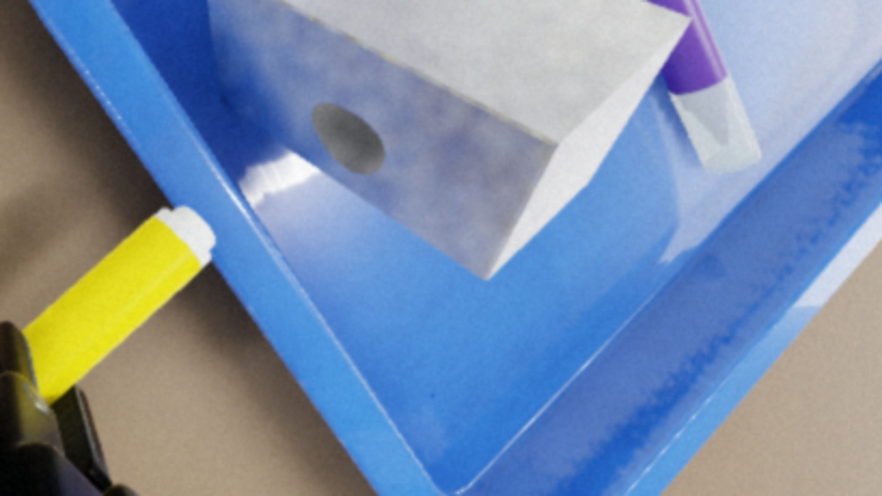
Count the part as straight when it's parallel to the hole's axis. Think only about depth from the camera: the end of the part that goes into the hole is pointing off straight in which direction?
Toward the camera
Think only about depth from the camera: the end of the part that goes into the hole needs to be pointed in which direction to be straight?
Away from the camera
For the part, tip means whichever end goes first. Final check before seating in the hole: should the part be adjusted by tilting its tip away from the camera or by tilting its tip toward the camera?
It should be adjusted by tilting its tip 6° away from the camera.
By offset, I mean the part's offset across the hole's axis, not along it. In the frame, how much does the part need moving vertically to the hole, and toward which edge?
6.9 mm, toward the bottom edge
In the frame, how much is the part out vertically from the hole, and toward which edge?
6.9 mm, toward the top edge
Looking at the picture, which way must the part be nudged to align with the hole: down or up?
Down
